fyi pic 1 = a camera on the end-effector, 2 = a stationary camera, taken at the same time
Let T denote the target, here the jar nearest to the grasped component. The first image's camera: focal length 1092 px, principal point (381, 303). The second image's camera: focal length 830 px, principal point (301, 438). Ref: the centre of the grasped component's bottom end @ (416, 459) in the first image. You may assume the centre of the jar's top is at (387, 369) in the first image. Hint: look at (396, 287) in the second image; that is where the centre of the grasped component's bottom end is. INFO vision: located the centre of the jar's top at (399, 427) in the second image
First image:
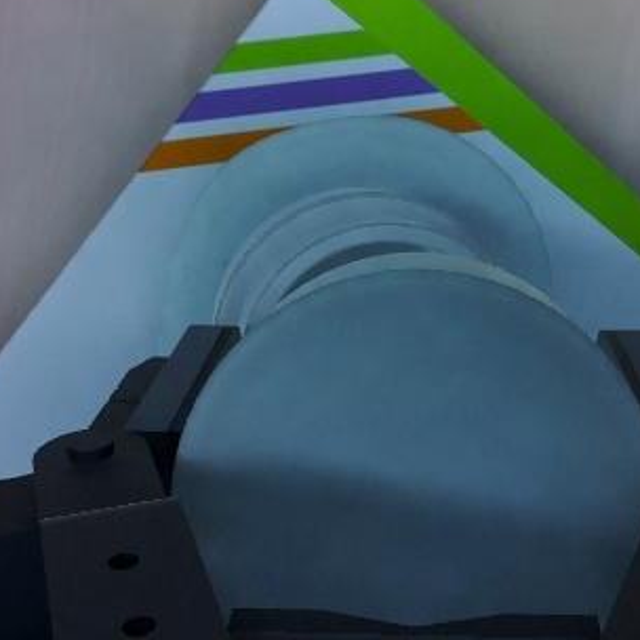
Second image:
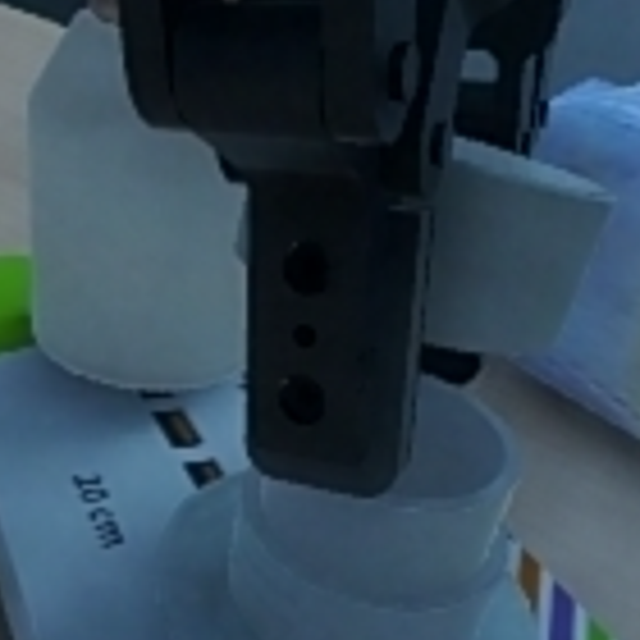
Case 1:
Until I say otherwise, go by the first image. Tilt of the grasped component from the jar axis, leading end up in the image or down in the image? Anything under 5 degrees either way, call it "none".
none
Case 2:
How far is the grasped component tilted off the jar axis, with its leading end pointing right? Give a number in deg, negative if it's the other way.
+11
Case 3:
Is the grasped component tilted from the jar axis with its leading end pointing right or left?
right
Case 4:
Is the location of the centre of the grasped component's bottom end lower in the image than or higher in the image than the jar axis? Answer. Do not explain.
lower
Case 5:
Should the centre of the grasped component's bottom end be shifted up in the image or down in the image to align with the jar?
up
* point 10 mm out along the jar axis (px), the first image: (398, 383)
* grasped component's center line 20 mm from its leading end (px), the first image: (415, 508)
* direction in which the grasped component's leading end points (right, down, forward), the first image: [0.04, -0.12, 0.99]
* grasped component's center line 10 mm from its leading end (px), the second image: (415, 226)
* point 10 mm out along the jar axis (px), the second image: (413, 379)
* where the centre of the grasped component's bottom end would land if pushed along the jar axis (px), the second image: (364, 414)
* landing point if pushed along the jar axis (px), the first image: (386, 413)
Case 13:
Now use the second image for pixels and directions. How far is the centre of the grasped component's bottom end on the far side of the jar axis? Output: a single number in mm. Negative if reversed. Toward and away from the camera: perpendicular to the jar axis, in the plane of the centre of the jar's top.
+1.4
